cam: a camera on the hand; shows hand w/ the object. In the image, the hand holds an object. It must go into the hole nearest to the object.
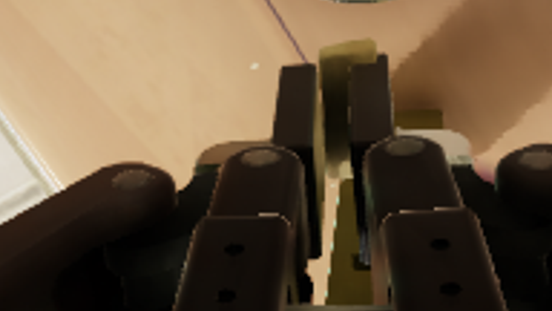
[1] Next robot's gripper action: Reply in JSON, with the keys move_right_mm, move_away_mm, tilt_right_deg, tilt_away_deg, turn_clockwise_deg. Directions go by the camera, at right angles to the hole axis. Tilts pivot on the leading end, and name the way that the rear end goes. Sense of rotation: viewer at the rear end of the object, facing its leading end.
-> {"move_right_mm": 4.7, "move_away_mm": 0.1, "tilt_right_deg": -2, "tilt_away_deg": 5, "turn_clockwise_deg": 2}
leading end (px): (351, 177)
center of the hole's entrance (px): (381, 262)
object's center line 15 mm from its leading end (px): (348, 105)
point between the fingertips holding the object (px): (338, 115)
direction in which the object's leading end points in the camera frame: [0.06, 0.91, 0.41]
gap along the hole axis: 18.6 mm
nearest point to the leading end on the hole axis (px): (376, 175)
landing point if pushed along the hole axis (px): (357, 264)
